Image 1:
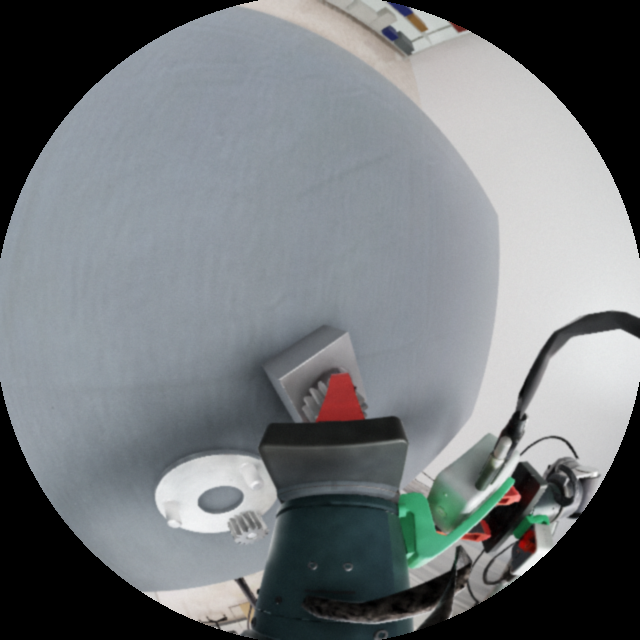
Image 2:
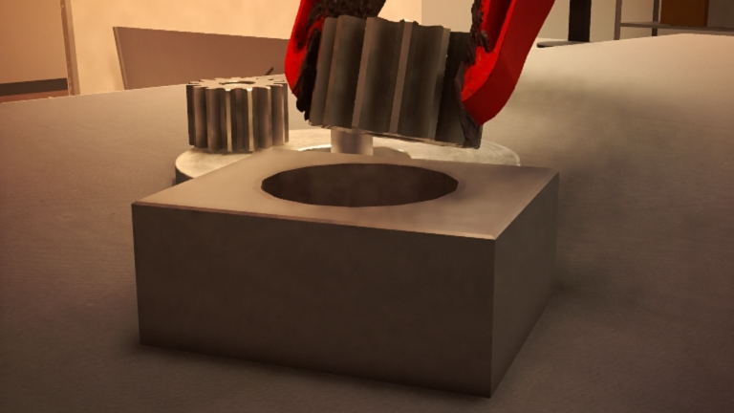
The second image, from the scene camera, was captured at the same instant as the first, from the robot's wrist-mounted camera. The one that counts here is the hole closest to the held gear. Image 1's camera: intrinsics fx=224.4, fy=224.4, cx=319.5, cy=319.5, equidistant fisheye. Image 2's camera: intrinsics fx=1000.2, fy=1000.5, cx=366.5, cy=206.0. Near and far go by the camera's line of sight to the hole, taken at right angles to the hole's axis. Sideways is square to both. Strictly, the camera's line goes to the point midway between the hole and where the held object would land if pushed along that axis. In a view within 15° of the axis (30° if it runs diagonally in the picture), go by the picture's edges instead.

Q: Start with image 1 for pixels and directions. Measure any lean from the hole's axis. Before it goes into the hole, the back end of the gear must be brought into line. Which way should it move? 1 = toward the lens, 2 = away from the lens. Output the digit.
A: 2
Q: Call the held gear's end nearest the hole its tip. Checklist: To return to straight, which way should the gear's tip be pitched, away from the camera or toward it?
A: The tip should be pitched 9° toward the camera.
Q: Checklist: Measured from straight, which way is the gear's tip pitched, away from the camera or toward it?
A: The tip is pitched 9° away from the camera.
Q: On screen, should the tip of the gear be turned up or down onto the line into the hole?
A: down
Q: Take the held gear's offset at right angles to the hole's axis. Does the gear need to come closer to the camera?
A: No.
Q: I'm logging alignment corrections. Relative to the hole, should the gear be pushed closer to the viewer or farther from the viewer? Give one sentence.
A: It should be pushed farther from the viewer.
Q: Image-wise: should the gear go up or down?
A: Up
